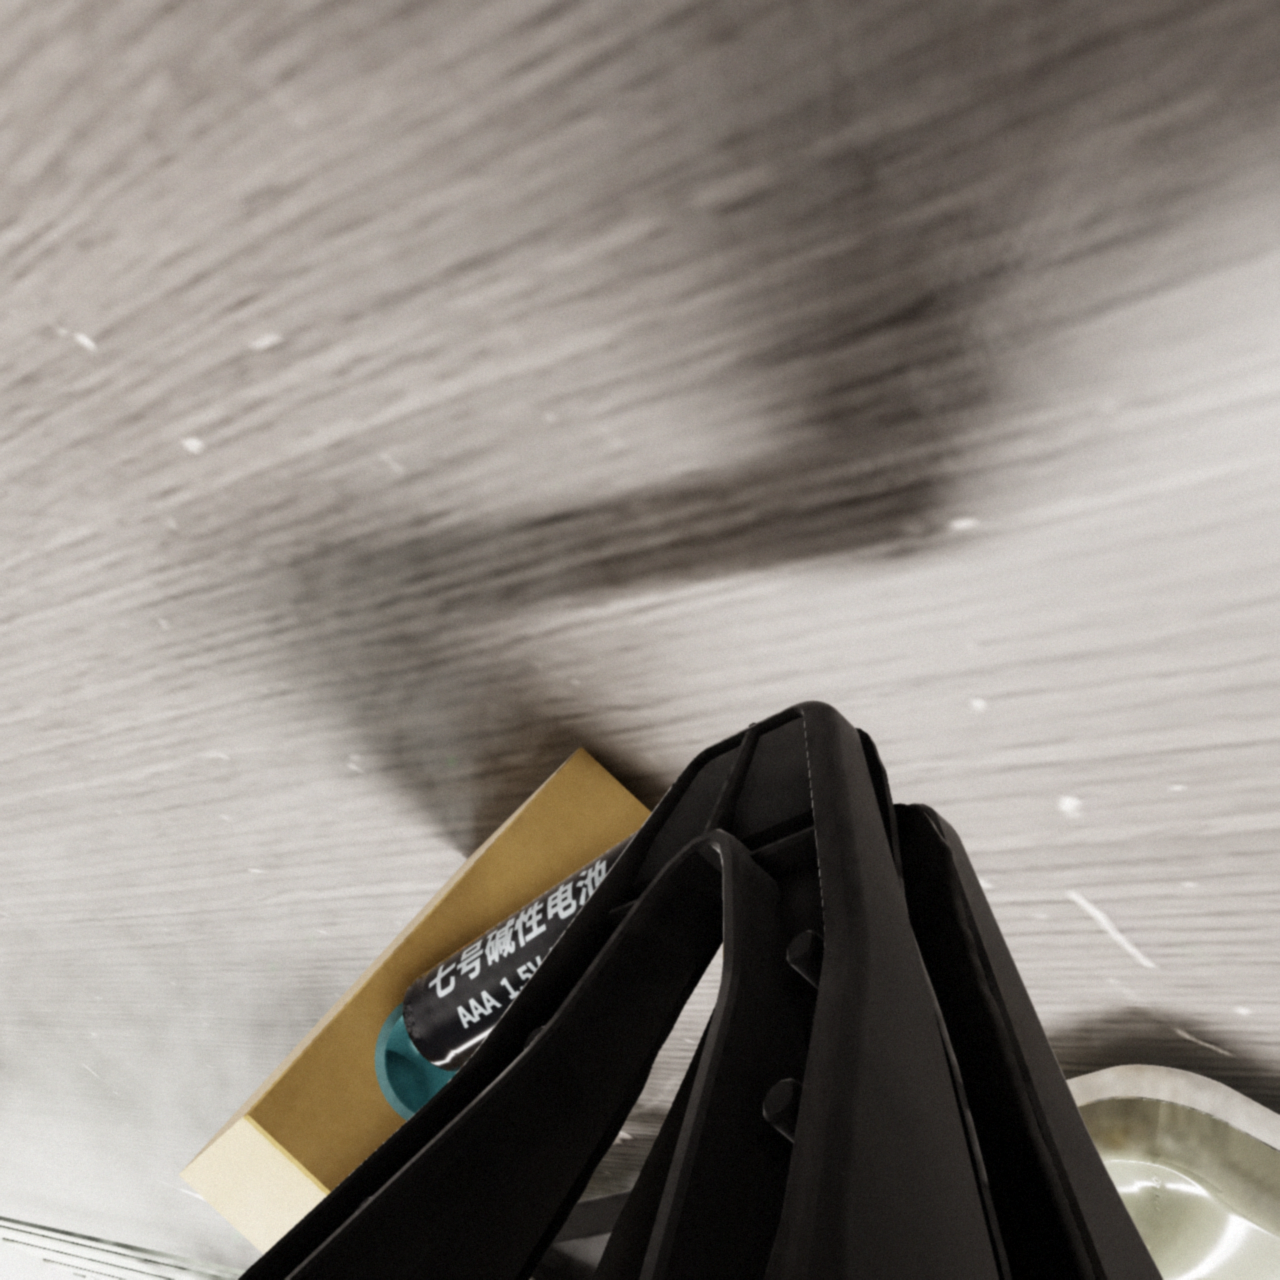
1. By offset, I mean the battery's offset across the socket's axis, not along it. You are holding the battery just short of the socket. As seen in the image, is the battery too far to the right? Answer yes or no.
No

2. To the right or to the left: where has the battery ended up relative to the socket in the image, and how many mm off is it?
To the left, 1.6 mm

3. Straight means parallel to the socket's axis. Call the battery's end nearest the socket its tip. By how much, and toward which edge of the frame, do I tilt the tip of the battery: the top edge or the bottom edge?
15° toward the top edge

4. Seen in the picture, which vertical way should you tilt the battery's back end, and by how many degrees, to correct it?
Down, 15°

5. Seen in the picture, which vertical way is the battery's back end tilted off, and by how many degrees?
Up, 15°

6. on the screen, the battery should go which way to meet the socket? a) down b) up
a

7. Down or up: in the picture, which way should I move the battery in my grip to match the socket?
down

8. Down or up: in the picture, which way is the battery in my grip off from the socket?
up

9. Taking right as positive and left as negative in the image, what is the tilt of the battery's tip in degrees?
-23°

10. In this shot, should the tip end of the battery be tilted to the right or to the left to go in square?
It should be tilted to the right.
